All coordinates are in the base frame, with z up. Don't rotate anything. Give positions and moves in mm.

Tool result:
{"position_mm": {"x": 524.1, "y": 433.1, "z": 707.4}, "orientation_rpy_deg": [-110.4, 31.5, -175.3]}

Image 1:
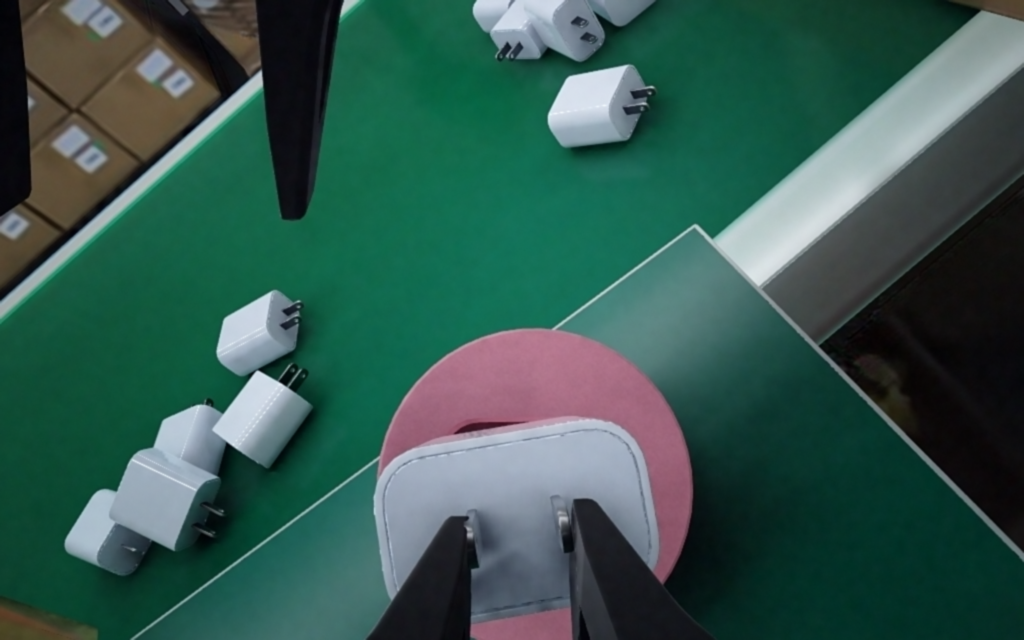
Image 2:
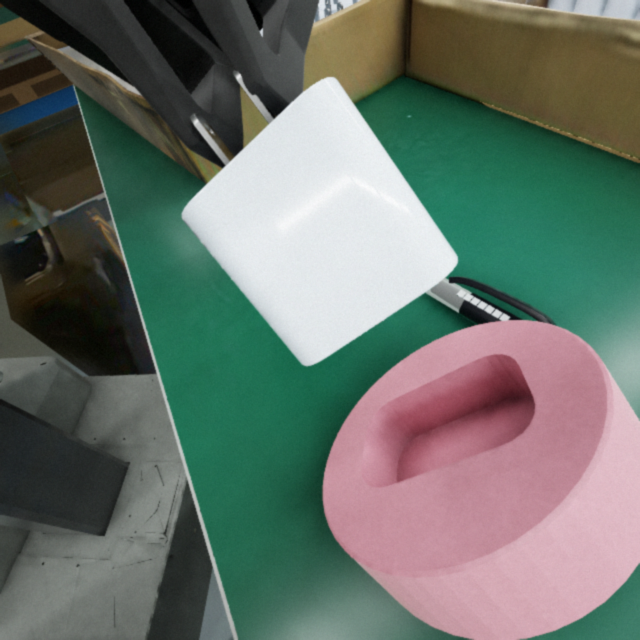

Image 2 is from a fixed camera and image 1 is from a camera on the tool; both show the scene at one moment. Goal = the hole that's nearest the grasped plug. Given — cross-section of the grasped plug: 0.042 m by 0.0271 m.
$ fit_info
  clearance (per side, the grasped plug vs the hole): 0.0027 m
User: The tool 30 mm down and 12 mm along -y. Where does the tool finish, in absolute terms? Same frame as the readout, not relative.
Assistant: {"x": 524.1, "y": 421.1, "z": 677.4}

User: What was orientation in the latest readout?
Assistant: [-110.4, 31.5, -175.3]
